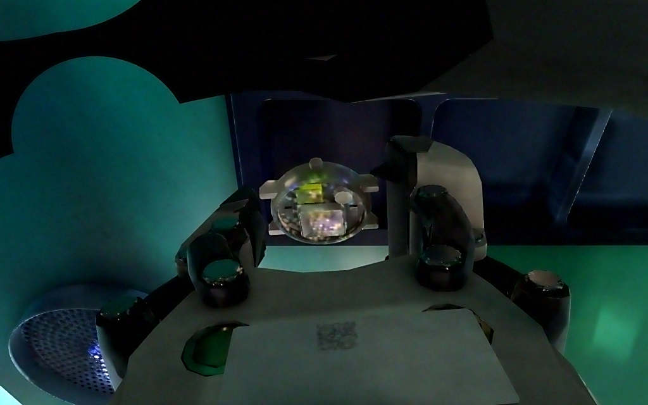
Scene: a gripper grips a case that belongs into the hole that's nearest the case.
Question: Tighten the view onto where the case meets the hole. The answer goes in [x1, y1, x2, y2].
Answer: [130, 0, 480, 350]
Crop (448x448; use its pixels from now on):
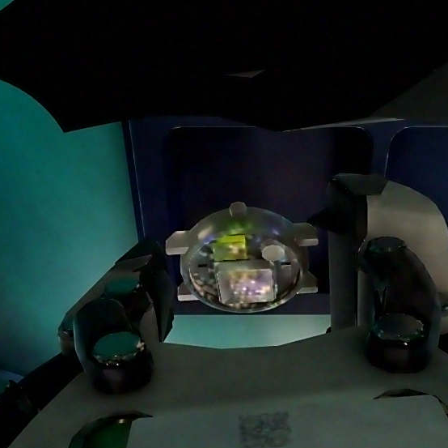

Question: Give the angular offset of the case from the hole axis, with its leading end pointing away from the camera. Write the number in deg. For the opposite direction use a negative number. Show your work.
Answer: Leading end at (244, 250)
10 mm back along its center line: (244, 274)
If it were straight, that would be at (244, 271)
The difference has a component of 4.0 px away from the camera
At about 2.73 px/mm, that's 4.0 / 2.73 = 1.5 mm
Its rear end leans asin(1.5 / 10) = 9° that way, so its leading end points towards the camera
So: -9

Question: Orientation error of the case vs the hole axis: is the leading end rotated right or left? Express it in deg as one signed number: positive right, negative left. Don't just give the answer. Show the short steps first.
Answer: Leading end at (244, 250)
10 mm back along its center line: (244, 274)
If it were straight, that would be at (244, 271)
The difference has a component of 0.3 px right
At about 3.51 px/mm, that's 0.3 / 3.51 = 0.1 mm
Its rear end leans asin(0.1 / 10) = 1° that way, so its leading end points left
So: -1

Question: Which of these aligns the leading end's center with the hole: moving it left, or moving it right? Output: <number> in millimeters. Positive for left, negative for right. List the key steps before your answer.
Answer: Leading end at (244, 250), hole at (266, 218)
Gap along the axis ≈ 17.1 mm
Pushed straight in, it lands at (244, 218)
Its miss has a component of 21.4 px left
Scale that way ≈ 3.11 px/mm
Offset = 21.4 / 3.11 = 6.9 mm
So: -6.9
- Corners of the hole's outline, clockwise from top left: (160, 127), (375, 126), (351, 292), (177, 292)
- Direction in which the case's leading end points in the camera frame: [-0.01, -0.72, 0.69]
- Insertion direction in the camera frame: [0.00, -0.61, 0.79]
